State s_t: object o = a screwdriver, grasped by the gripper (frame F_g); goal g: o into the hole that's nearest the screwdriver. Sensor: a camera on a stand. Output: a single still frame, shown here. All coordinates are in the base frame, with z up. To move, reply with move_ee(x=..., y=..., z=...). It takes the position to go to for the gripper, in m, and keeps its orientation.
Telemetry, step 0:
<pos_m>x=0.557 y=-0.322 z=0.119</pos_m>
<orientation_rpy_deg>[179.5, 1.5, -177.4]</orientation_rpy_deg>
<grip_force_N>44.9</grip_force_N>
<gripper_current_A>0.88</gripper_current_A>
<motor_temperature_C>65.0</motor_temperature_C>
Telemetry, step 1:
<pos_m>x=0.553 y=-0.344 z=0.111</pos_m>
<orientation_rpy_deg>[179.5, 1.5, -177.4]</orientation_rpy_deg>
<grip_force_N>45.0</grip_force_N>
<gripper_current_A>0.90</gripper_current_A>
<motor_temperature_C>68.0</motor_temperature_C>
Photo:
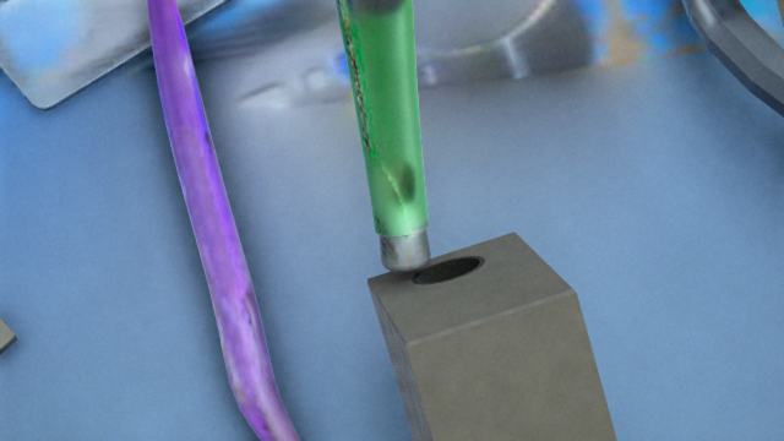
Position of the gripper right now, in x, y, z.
x=0.553 y=-0.344 z=0.111
